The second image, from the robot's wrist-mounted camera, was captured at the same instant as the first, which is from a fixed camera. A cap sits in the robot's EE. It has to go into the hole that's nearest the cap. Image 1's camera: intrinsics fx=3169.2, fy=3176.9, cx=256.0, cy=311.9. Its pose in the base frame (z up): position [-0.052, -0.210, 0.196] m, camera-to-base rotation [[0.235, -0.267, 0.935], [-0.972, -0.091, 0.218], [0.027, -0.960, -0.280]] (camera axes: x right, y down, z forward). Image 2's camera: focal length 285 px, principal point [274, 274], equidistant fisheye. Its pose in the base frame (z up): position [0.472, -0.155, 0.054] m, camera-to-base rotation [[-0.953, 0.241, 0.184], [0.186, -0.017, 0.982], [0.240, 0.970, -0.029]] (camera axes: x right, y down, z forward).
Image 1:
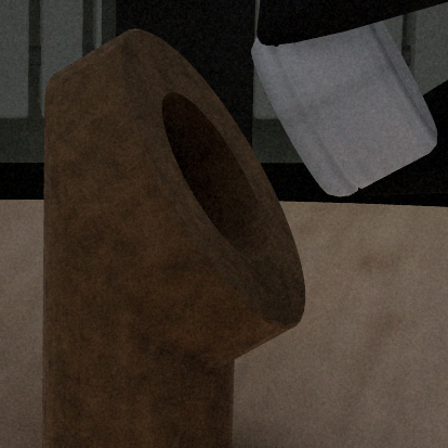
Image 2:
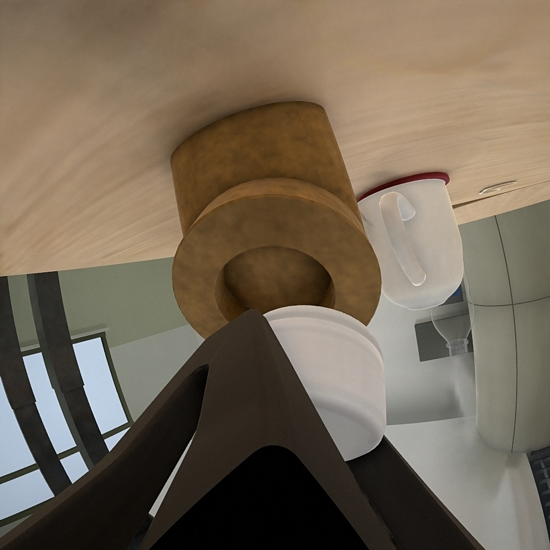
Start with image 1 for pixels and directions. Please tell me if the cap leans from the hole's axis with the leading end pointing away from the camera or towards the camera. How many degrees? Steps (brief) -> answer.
Leading end at [290, 121]
20 mm back along its center line: [390, 67]
If it were straight, that would be at [387, 66]
The difference has a component of 3.8 px away from the camera
At about 1.29 px/mm, that's 3.8 / 1.29 = 2.9 mm
Its back end leans asin(2.9 / 20) = 8° that way, so its leading end points towards the camera
Final answer: towards, 8°

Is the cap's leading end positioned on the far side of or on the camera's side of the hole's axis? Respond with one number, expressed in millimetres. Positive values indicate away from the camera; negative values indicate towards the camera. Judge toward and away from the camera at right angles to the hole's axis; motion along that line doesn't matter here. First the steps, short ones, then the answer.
Image 1: leading end at [290, 121], hole at [215, 176]
Image 2: leading end at [311, 353], hole at [274, 299]
Let g be the gap along the axis, d the offset away from image 1's camera, and s the offset downward in image 1
s ≈ -1.8 mm
In image 1 it looks 16.2 mm out along the axis: 0.96 g + 0.29 d = 16.2
In image 2 it looks 9.7 mm across the axis (right is positive): -0.95 d - 0.31 s = 9.7
Solving: g = 19.8 mm, d = -9.6 mm
Final answer: -9.6
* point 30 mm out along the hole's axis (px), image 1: [356, 96]
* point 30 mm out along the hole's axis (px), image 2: [265, 389]
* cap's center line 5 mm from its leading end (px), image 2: [308, 370]
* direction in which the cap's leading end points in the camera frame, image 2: [0.21, -0.55, 0.81]
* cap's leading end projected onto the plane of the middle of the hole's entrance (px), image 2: [309, 299]
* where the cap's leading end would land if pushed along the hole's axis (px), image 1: [197, 175]
